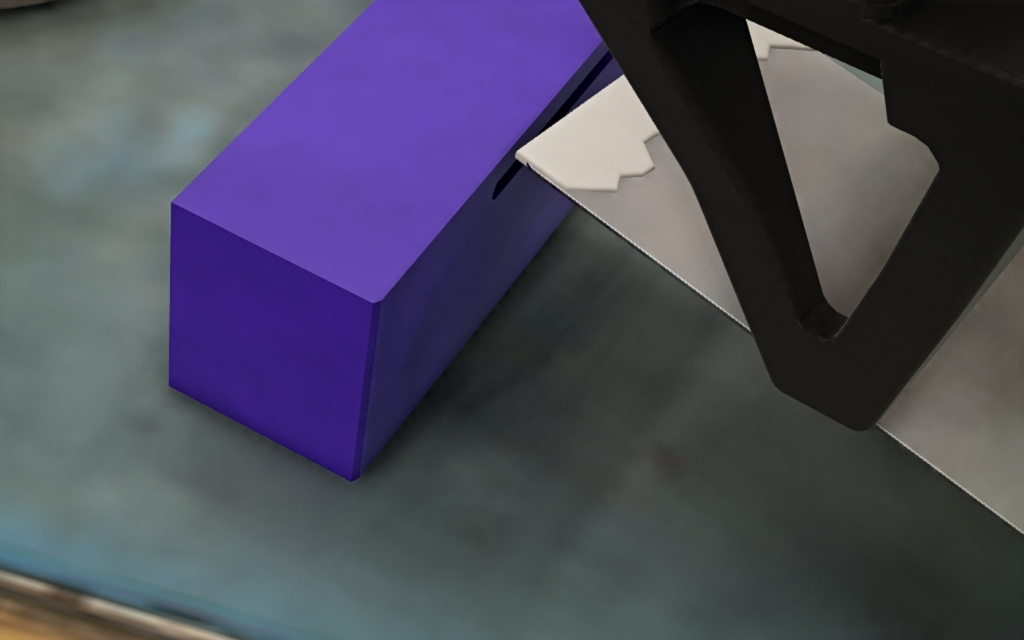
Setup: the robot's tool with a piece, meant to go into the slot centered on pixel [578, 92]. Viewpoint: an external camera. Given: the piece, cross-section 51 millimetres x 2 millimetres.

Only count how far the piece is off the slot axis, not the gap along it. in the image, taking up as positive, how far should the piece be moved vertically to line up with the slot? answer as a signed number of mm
-5.8 mm

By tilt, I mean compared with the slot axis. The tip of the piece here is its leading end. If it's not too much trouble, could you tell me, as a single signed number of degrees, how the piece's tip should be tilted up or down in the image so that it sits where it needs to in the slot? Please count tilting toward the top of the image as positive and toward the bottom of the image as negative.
-10°

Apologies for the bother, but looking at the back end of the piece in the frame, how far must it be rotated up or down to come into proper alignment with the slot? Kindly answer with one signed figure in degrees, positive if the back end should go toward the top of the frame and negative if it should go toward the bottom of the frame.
+10°

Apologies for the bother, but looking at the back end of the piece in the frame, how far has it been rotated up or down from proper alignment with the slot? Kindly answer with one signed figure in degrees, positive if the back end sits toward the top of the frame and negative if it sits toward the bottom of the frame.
-10°

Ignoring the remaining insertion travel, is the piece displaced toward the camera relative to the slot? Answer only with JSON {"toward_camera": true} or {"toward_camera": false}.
{"toward_camera": true}

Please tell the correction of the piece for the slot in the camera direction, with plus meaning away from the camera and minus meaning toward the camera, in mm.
+5.5 mm

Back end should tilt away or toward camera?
away
